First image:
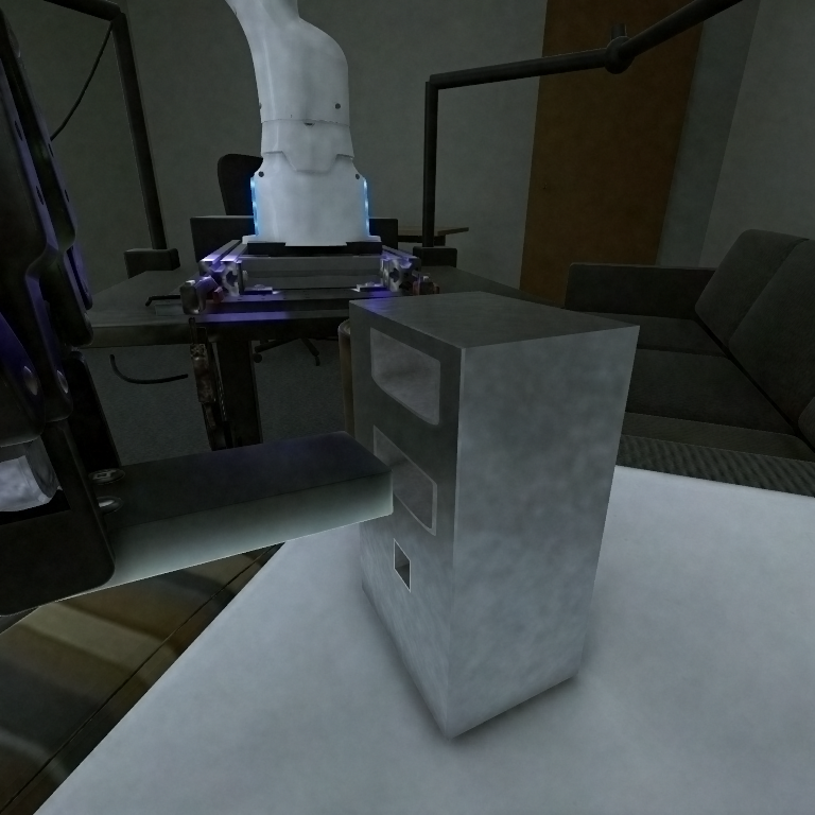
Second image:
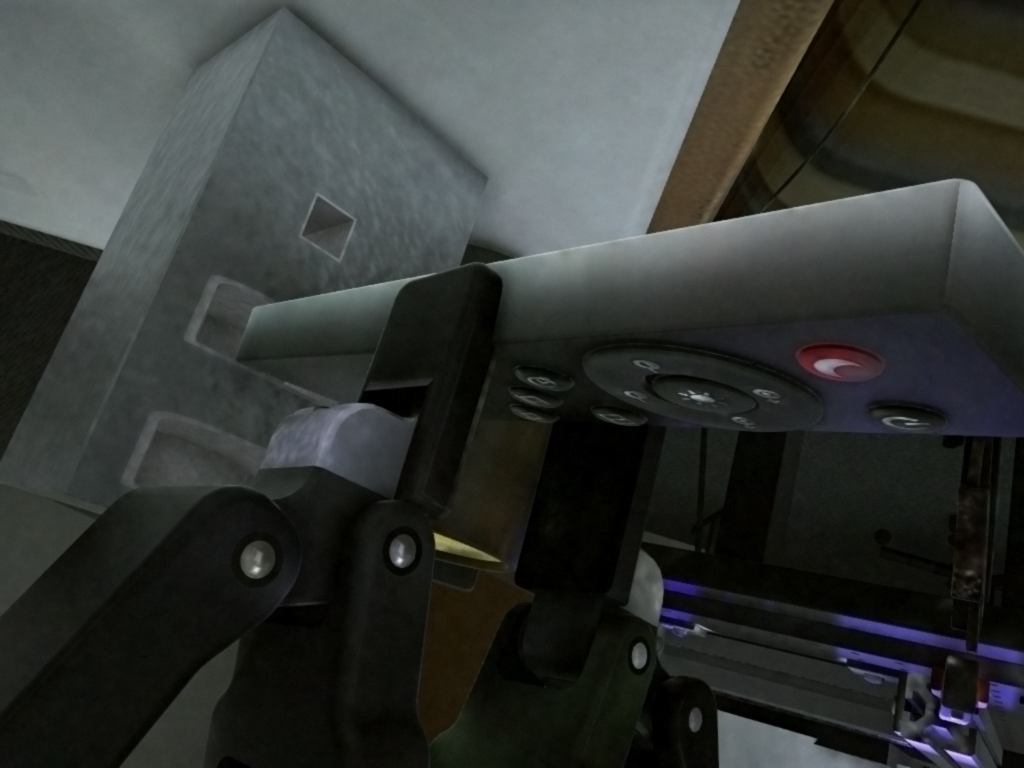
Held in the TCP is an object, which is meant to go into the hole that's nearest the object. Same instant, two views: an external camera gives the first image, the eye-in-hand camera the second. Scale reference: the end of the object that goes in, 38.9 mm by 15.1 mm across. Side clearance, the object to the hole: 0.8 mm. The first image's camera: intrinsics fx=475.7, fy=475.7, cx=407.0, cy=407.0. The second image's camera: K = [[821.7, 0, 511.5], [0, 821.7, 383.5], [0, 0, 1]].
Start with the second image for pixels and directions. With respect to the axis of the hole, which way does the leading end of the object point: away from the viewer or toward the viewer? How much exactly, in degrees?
Away, 3 degrees

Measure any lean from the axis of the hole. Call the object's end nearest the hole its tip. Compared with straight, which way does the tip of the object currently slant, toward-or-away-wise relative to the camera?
Away from the camera

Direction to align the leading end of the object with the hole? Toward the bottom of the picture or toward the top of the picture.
Up

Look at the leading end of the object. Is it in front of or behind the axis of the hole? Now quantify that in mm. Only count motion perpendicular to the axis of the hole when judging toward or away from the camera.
Behind, 3 mm

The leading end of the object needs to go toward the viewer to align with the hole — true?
Yes

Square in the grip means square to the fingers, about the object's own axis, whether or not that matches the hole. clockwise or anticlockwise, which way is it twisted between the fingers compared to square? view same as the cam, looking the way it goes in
anticlockwise

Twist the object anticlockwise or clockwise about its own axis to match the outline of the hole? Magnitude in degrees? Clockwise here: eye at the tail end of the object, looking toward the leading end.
Clockwise, 4 degrees

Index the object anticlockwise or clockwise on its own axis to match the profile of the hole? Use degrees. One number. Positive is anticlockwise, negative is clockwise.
-4

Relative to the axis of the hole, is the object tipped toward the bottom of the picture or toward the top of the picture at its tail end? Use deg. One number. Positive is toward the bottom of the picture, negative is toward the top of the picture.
1
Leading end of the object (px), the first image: (367, 470)
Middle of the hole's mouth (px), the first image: (401, 477)
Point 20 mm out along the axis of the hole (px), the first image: (340, 491)
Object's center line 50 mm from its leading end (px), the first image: (194, 505)
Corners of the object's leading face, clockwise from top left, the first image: (344, 429), (395, 470), (395, 518), (346, 469)
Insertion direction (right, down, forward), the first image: [0.90, -0.16, 0.41]
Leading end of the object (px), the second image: (315, 361)
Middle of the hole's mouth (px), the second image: (281, 346)
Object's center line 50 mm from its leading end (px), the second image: (441, 353)
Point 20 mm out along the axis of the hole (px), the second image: (326, 340)
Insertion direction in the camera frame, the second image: [-0.70, 0.04, 0.71]
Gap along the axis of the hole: 9 mm
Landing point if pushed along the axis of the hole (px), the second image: (295, 363)
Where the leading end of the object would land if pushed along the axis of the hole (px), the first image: (394, 463)

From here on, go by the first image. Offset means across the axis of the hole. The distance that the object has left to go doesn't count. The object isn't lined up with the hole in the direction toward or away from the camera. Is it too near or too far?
Too far

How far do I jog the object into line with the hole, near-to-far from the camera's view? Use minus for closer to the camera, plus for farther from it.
-3 mm
